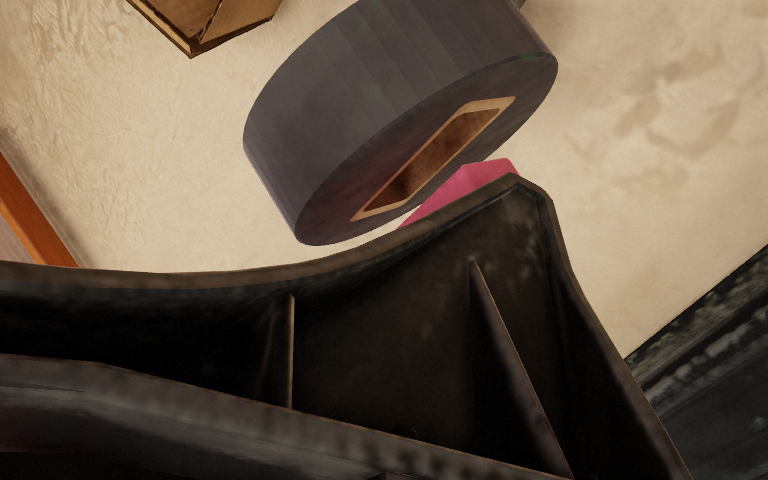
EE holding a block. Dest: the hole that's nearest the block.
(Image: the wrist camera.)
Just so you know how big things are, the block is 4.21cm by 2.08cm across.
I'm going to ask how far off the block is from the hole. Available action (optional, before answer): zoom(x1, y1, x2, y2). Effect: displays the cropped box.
zoom(290, 30, 570, 310)
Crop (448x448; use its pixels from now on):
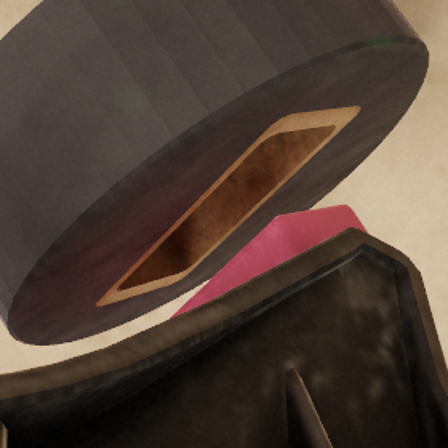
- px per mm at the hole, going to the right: 6.0
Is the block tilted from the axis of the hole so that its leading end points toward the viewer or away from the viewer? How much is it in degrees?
3.7° away
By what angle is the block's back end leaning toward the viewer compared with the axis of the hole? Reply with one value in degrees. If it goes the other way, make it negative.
3.7
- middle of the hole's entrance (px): [222, 211]
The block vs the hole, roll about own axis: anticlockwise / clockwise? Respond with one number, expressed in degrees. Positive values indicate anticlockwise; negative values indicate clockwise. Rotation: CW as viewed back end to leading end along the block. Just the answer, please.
3.5
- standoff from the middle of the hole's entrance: 11 mm
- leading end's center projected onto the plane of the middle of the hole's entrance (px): [199, 226]
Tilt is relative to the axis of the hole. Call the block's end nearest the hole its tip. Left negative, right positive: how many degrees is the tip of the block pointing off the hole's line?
2.9°
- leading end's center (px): [234, 279]
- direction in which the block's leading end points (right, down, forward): [-0.47, -0.84, 0.25]
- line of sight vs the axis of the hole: 75.0°
